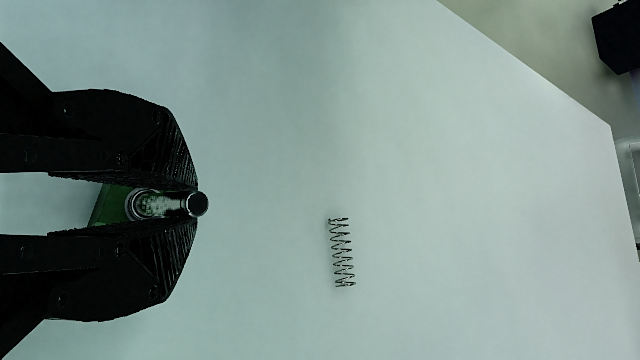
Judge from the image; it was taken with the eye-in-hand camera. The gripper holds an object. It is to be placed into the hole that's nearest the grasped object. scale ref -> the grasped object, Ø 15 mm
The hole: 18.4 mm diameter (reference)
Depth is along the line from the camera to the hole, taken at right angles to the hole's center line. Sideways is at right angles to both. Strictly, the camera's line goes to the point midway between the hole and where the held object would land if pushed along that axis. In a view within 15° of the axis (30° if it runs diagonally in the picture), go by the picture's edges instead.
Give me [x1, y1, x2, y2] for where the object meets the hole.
[100, 150, 220, 270]
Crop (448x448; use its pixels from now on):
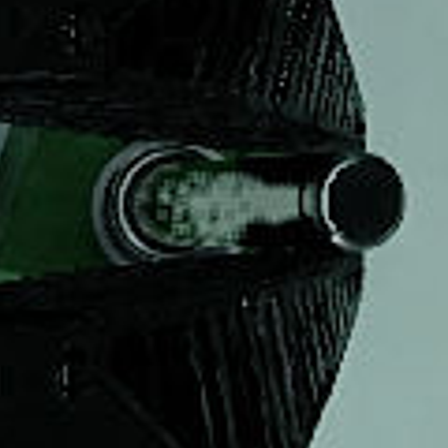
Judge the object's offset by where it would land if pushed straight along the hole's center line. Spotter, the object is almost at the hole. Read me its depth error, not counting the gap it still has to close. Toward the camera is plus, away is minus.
+3 mm
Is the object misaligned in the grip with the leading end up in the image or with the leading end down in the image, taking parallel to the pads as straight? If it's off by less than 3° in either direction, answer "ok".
ok
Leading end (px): (168, 203)
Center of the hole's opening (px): (173, 211)
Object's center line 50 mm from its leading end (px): (333, 201)
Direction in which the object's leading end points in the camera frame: [-0.66, 0.05, 0.75]
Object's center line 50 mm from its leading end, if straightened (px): (317, 116)
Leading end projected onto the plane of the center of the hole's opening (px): (149, 214)
